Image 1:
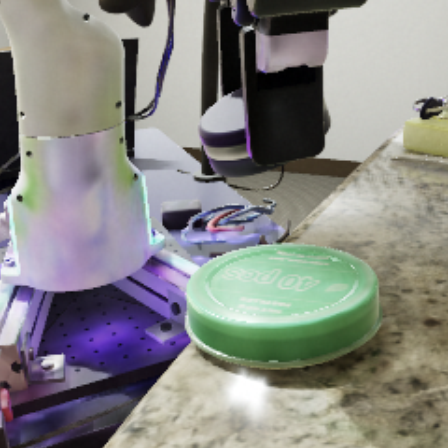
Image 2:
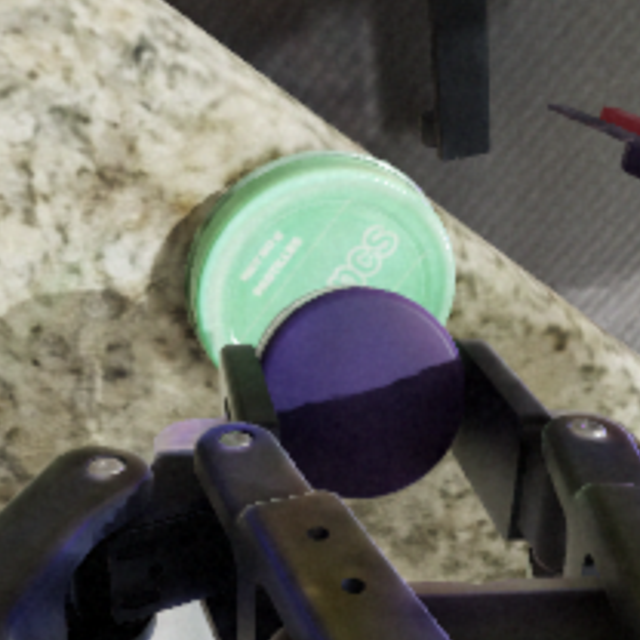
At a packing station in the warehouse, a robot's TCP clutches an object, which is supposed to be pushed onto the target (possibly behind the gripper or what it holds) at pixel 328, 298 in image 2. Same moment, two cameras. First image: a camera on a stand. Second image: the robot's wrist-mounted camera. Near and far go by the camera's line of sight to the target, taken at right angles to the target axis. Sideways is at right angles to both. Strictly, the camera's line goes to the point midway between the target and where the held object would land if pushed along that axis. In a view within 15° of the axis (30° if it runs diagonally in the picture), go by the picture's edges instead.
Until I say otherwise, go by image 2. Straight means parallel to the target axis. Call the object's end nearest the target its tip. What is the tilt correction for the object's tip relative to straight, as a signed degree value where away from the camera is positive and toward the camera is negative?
-21.6°

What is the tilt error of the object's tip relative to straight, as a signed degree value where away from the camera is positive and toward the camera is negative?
+21.6°

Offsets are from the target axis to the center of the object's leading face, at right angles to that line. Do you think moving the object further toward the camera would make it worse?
Yes

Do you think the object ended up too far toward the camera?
Yes

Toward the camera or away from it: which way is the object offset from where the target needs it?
Toward

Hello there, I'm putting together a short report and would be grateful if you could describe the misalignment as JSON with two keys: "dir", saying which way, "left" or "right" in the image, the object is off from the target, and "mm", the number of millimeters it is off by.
{"dir": "left", "mm": 5.9}
